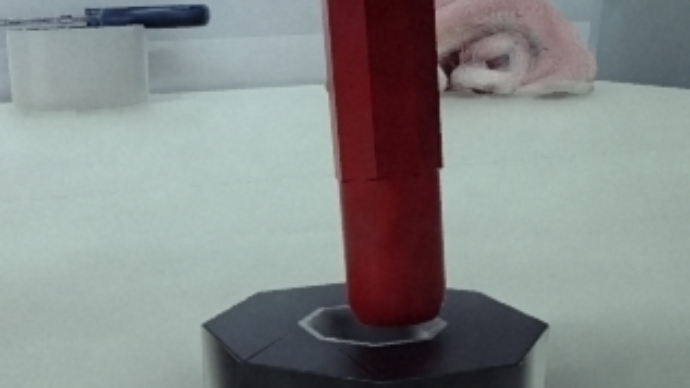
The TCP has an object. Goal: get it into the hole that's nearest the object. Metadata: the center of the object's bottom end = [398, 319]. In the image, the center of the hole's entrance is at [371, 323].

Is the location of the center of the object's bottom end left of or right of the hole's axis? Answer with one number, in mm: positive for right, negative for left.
3.5
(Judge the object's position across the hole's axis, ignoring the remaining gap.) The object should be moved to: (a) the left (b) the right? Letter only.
a
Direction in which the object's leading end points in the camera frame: [0.12, 0.96, 0.27]
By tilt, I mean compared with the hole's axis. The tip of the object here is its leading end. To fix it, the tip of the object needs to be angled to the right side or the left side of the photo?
It needs to be angled to the left side.
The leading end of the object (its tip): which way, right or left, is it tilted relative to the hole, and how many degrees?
Right, 6°
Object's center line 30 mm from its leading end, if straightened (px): [408, 85]
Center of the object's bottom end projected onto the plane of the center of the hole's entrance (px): [397, 330]
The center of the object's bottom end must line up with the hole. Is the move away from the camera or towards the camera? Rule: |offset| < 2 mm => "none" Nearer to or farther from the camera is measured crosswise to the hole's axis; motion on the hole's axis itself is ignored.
Away
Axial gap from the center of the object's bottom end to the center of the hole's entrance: 1.5 mm
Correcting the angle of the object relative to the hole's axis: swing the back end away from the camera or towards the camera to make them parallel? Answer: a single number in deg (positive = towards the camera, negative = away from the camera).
5
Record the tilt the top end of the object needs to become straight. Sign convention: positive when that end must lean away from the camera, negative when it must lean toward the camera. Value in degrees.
-5°
